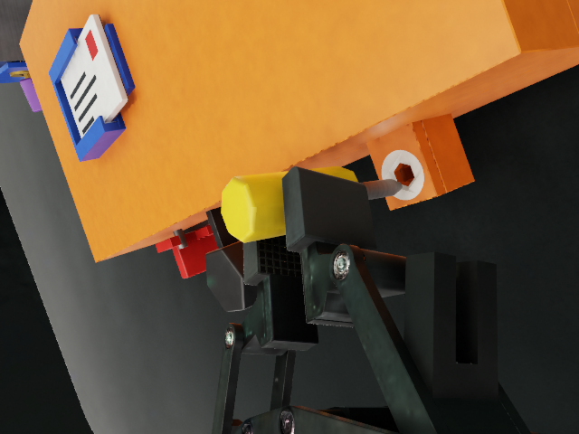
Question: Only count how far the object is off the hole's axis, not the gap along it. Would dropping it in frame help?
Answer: No
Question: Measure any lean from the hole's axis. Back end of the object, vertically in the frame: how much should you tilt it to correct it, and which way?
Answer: 8°, down
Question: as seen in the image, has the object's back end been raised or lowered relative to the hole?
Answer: it's been raised.
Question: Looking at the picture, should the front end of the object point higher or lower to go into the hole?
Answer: higher
